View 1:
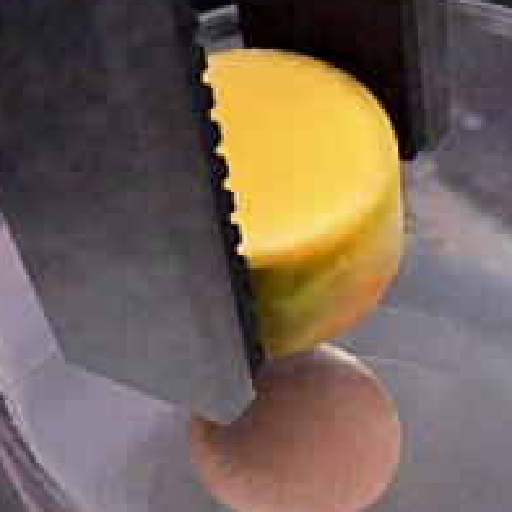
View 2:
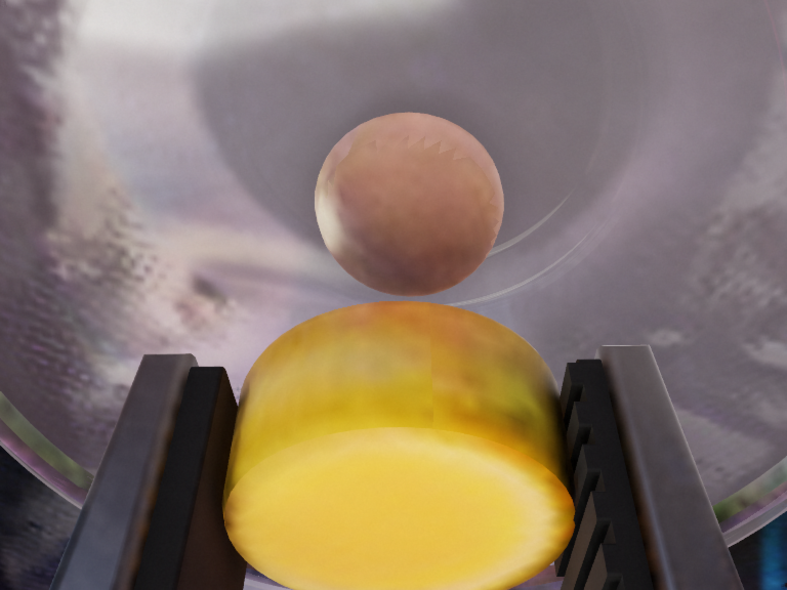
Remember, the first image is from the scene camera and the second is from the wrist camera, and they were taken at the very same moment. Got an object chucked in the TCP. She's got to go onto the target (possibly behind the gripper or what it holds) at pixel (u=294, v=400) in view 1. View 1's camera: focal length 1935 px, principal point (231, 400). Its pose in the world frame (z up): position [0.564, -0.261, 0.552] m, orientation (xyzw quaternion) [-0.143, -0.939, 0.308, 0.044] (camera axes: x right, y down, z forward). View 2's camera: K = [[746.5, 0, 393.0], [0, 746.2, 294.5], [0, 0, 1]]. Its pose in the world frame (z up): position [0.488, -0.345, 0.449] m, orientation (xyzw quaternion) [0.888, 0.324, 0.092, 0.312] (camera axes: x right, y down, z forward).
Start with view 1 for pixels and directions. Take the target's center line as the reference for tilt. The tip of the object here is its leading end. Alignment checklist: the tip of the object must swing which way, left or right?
left

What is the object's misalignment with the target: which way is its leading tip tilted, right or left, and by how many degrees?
Right, 4 degrees

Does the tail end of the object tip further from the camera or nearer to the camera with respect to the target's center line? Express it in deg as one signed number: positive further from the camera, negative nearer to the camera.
2

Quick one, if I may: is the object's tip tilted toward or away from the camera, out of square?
Toward

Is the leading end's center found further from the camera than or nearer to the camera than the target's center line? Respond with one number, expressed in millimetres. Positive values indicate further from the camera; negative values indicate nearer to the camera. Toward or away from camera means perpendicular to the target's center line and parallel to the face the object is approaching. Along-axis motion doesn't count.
3.5

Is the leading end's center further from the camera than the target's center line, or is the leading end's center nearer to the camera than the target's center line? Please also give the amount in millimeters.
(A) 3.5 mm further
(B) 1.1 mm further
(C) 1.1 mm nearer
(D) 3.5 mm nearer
A

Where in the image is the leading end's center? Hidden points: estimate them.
(255, 246)

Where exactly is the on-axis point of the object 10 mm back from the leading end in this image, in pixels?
(249, 179)

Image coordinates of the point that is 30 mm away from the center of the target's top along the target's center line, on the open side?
(300, 226)

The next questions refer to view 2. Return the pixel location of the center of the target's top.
(409, 238)

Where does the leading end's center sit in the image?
(399, 407)

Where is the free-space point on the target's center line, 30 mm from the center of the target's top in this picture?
(402, 423)

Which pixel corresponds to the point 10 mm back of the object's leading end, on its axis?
(396, 492)

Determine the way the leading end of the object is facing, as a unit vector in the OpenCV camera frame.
[0.03, -0.68, 0.74]

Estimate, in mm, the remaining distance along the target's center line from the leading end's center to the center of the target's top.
22.7 mm

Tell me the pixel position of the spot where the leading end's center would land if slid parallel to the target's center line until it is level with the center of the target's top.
(404, 276)

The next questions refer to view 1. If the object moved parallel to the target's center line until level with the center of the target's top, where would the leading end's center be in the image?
(254, 375)

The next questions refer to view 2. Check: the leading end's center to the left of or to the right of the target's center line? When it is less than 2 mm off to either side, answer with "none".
none

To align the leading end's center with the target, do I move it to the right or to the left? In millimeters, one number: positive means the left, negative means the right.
-0.4

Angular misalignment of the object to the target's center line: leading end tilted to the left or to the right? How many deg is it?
0°
